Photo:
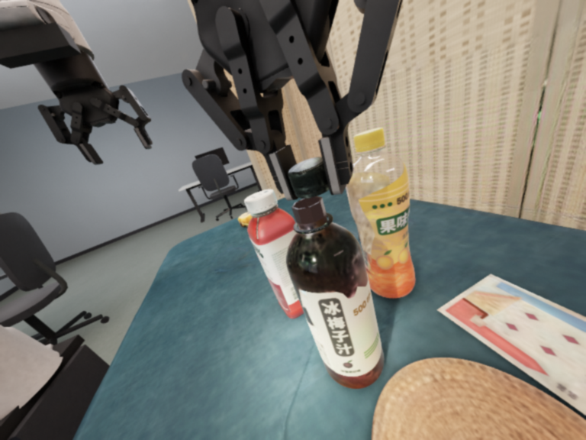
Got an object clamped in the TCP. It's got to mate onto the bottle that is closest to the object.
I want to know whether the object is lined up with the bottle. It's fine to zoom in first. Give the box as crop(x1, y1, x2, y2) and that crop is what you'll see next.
crop(260, 130, 360, 230)
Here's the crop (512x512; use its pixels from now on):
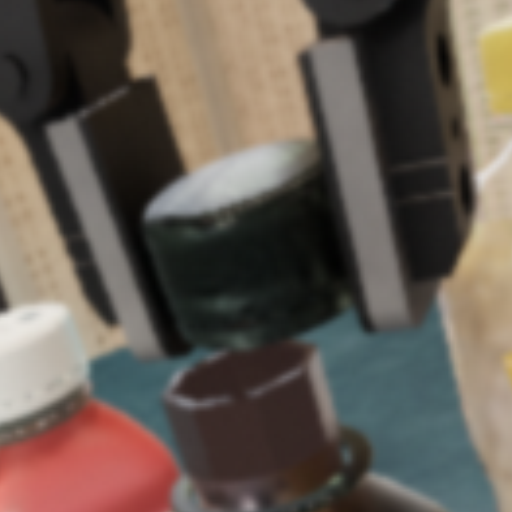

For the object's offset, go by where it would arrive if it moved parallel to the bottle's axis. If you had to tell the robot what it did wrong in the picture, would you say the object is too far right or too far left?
I'd say it's too far right.

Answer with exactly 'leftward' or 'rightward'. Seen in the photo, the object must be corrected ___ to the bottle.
leftward

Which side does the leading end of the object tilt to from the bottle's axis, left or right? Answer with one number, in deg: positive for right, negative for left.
3

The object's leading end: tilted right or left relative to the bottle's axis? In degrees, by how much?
3 deg right

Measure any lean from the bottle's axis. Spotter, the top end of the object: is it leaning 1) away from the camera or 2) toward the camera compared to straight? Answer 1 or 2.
2

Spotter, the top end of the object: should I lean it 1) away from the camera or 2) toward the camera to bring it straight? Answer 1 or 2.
1
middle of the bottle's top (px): [238, 370]
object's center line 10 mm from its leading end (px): [256, 236]
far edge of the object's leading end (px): [265, 267]
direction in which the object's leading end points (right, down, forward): [0.34, 0.81, 0.48]
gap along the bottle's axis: 8.3 mm
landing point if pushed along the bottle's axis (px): [292, 353]
